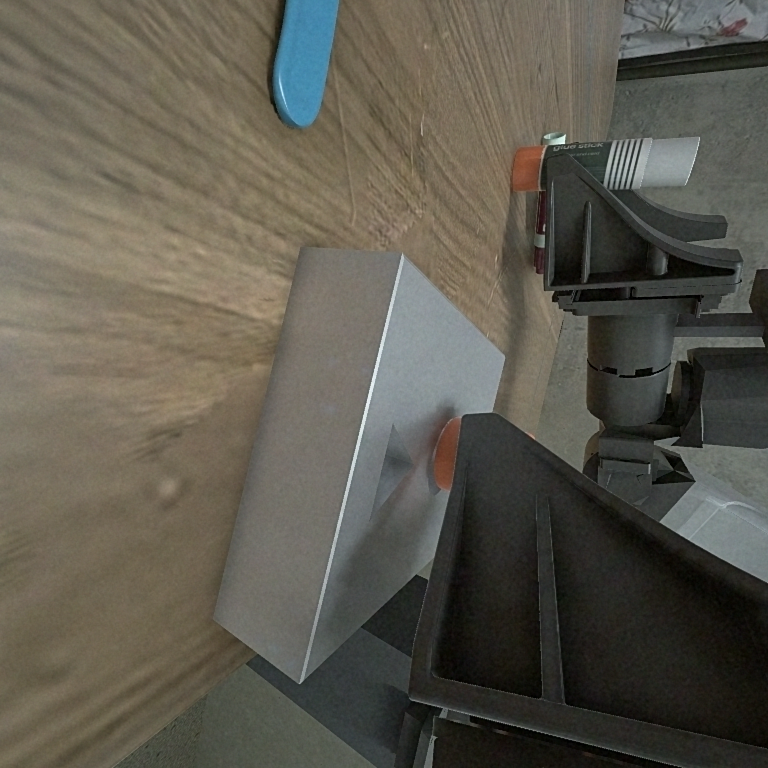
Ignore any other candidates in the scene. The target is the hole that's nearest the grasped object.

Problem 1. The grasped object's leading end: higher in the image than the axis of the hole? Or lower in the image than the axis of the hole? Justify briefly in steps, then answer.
Leading end at (451,452), hole at (444,456)
Gap along the axis ≈ 4.5 mm
Pushed straight in, it lands at (440,448)
Its miss has a component of 6.2 px up in the image
Scale that way ≈ 2.63 px/mm
Offset = 6.2 / 2.63 = 2.4 mm
Final answer: Higher
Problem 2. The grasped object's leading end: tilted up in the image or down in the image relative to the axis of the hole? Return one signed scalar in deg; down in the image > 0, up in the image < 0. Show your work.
Leading end at (451,452)
10 mm back along its center line: (477,460)
If it were straight, that would be at (478,460)
The difference has a component of 0.4 px up in the image
At about 2.84 px/mm, that's 0.4 / 2.84 = 0.1 mm
Its tail end leans asin(0.1 / 10) = 1° that way, so its leading end points down in the image
Final answer: 1
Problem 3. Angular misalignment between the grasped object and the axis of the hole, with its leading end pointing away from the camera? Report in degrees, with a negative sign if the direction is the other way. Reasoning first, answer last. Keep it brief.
Leading end at (451,452)
10 mm back along its center line: (477,460)
If it were straight, that would be at (478,460)
The difference has a component of 0.7 px toward the camera
At about 0.56 px/mm, that's 0.7 / 0.56 = 1.2 mm
Its tail end leans asin(1.2 / 10) = 7° that way, so its leading end points away from the camera
Final answer: 7
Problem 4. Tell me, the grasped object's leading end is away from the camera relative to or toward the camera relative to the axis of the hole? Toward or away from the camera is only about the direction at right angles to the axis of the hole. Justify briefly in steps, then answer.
Leading end at (451,452), hole at (444,456)
Gap along the axis ≈ 4.5 mm
Pushed straight in, it lands at (440,448)
Its miss has a component of 6.3 px toward the camera
Scale that way ≈ 0.74 px/mm
Offset = 6.3 / 0.74 = 8.5 mm
Final answer: Toward
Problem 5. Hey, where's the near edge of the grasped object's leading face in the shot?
(436,447)
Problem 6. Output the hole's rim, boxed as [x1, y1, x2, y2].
[428, 418, 458, 495]
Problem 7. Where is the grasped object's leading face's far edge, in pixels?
(464,456)
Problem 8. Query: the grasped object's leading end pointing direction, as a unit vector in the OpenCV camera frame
[-0.81, -0.17, 0.57]
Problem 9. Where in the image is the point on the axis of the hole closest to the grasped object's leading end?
(455,460)
